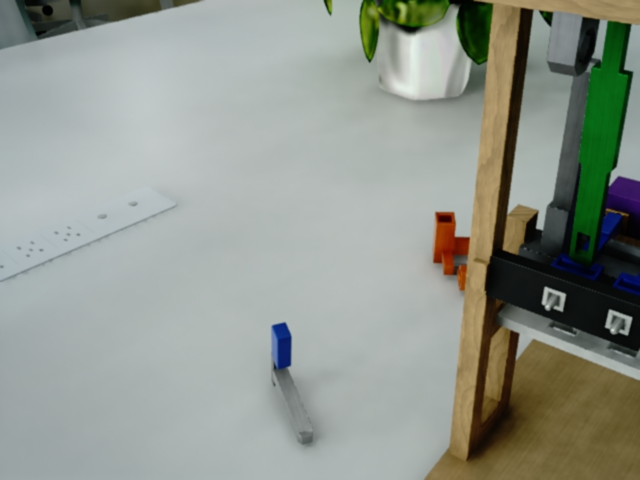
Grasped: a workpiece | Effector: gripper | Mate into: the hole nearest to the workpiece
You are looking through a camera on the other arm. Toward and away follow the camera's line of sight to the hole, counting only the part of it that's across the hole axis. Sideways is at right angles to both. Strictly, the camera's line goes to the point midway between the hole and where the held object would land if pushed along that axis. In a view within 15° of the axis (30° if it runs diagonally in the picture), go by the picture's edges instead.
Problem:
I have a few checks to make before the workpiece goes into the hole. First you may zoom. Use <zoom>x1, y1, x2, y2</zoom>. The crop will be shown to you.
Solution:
<zoom>530, 190, 640, 300</zoom>
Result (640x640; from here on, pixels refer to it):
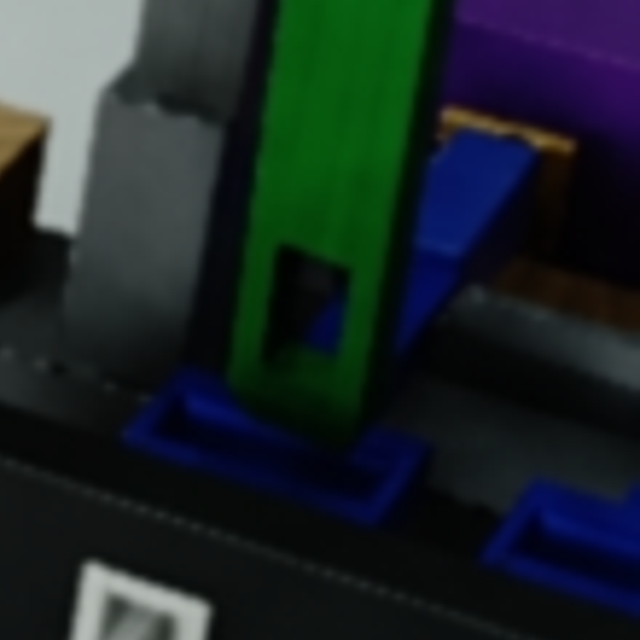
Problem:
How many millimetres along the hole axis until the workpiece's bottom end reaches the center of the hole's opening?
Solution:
0.9 mm
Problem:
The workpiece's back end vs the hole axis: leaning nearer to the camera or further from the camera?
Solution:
Nearer
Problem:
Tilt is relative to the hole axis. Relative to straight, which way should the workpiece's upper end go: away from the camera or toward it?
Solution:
Its upper end should go away from the camera.
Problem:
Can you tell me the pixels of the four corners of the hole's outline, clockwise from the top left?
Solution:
[186, 394], [392, 460], [363, 500], [154, 432]
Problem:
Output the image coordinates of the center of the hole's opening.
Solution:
[273, 446]
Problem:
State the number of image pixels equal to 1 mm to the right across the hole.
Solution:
12.6
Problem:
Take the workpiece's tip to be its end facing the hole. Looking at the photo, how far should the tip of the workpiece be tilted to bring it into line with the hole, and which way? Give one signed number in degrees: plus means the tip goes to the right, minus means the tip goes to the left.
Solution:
-2°
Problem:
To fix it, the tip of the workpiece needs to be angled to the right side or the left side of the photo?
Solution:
It needs to be angled to the left side.
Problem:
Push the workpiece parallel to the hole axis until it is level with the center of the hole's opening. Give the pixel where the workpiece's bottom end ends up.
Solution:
[298, 441]
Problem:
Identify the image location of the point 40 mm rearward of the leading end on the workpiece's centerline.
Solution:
[362, 35]
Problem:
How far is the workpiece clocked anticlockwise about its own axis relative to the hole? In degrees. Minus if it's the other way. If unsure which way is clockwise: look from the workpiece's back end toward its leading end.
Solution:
-7
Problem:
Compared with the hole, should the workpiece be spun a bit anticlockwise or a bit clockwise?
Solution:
anticlockwise
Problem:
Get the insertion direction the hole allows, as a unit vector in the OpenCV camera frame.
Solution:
[0.02, 0.85, 0.53]
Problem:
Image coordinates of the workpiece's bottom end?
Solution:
[299, 432]
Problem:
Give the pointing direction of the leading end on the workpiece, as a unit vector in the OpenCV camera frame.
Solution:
[0.09, 0.80, 0.59]
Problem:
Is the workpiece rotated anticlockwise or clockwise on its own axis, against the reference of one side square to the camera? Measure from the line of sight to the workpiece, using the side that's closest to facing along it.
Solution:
Clockwise
